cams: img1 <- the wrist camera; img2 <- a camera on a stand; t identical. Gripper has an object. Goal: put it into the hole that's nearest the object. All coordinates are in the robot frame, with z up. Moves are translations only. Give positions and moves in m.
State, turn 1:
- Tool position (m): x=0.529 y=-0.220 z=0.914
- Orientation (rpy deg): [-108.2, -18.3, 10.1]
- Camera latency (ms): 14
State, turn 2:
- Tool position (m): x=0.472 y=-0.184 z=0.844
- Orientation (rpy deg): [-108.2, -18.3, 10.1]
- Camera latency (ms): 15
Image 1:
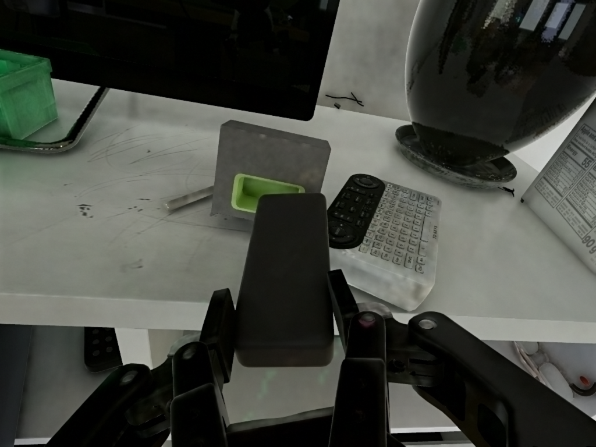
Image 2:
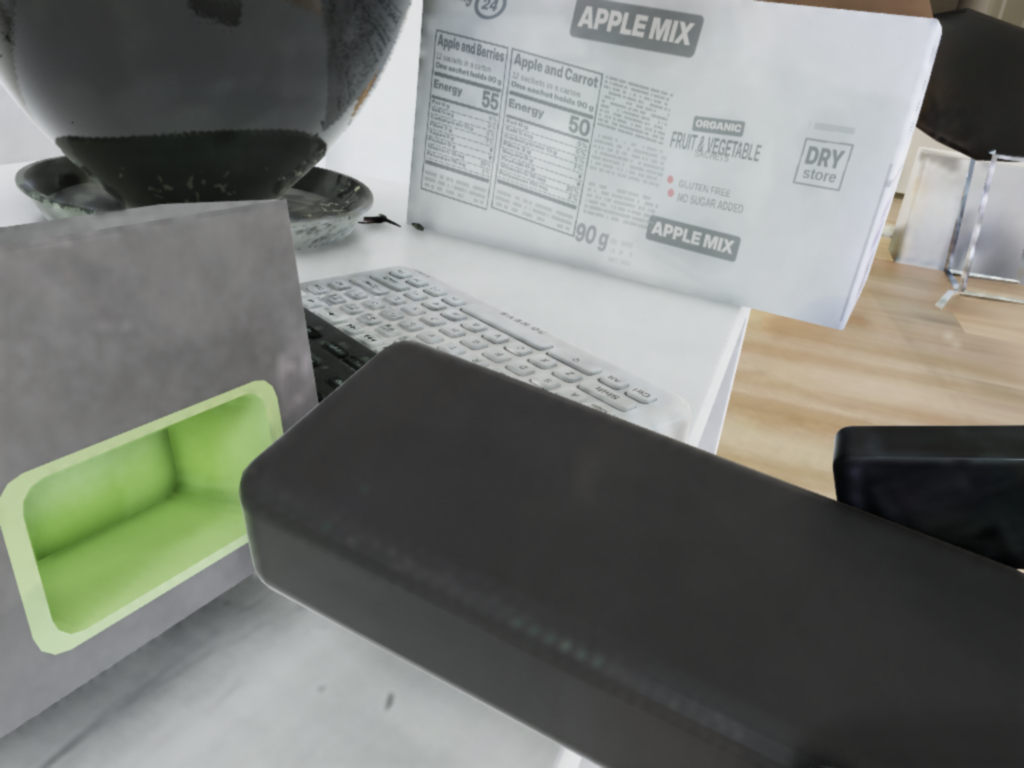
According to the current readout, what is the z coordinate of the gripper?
0.844

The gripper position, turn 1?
x=0.529 y=-0.220 z=0.914

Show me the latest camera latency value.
15 ms
